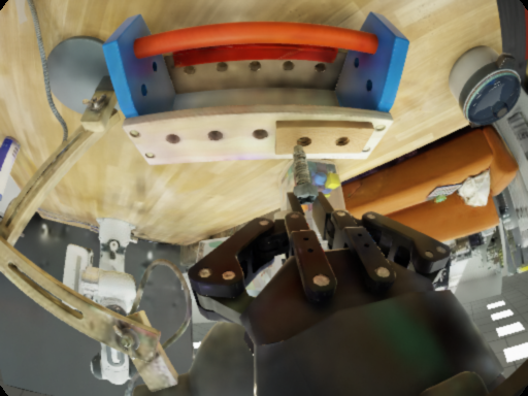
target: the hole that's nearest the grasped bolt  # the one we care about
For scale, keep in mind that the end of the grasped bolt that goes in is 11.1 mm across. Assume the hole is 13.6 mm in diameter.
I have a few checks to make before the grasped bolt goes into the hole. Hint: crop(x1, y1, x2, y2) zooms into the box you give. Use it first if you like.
crop(240, 90, 350, 200)
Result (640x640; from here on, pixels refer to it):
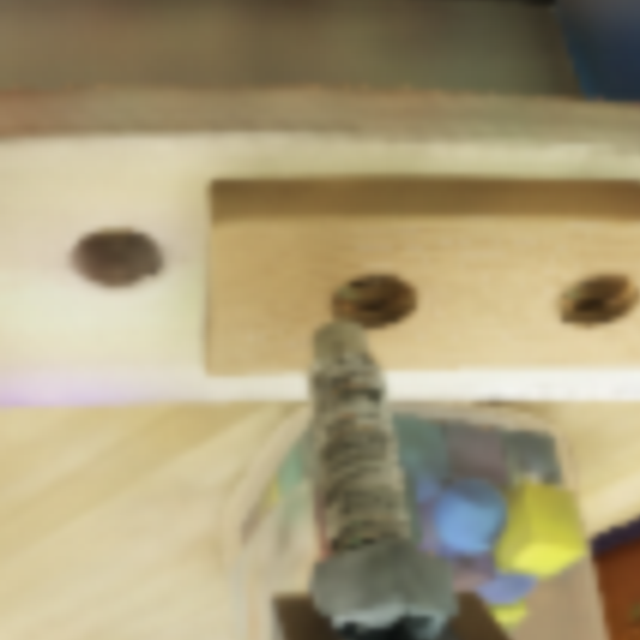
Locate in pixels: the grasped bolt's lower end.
(338, 335)
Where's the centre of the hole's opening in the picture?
(373, 303)
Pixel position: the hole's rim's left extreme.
(329, 310)
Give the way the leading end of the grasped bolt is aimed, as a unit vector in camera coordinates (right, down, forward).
[-0.03, -0.89, 0.45]
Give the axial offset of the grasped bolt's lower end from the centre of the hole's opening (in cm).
0.56
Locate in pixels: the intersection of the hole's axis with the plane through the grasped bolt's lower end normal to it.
(378, 333)
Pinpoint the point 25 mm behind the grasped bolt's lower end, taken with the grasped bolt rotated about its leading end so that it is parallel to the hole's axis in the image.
(360, 480)
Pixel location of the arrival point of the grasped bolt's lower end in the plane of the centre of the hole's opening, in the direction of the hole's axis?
(334, 305)
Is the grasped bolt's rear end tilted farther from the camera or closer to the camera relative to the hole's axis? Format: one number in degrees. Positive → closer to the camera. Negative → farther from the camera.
5
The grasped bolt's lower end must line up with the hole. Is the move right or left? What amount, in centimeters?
0.60 cm right
